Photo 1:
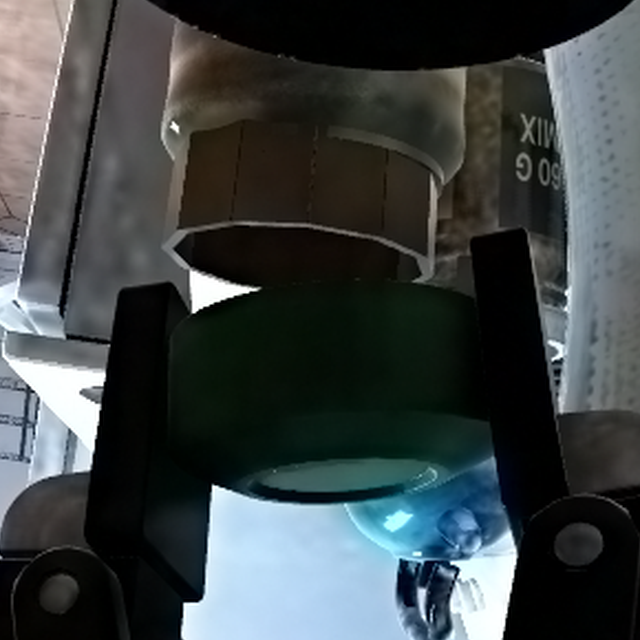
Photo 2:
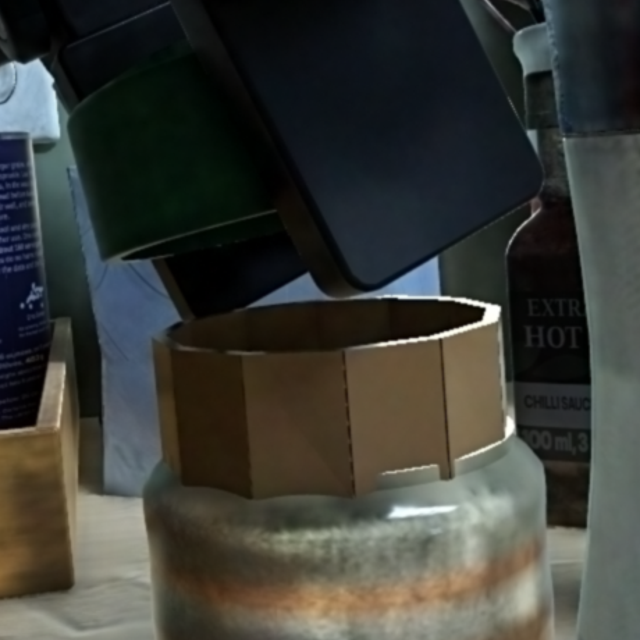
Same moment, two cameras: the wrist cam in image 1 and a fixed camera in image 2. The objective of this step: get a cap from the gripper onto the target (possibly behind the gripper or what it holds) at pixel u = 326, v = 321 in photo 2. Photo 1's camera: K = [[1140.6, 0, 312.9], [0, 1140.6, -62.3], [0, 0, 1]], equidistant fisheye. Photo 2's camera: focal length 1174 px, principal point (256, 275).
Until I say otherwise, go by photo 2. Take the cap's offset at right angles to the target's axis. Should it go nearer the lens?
Yes

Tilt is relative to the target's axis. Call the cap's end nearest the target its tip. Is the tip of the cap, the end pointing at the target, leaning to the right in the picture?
Yes

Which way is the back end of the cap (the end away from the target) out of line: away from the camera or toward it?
Away from the camera

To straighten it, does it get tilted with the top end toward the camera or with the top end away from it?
Top toward
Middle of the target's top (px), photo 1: (297, 263)
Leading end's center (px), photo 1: (333, 340)
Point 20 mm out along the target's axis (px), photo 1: (282, 414)
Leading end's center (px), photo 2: (292, 219)
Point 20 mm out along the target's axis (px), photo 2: (310, 122)
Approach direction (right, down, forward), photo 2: [0.08, 0.99, 0.11]
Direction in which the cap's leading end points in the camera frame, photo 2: [0.23, 0.97, -0.02]
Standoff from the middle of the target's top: 0.0102 m
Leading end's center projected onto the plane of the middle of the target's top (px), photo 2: (300, 316)
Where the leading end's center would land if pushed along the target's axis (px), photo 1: (339, 263)

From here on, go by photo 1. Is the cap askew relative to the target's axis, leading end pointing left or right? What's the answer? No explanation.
Left

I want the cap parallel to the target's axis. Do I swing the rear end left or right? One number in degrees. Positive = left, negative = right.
8

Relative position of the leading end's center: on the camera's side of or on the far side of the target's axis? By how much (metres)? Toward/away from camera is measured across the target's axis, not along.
Camera's side, 0.0020 m
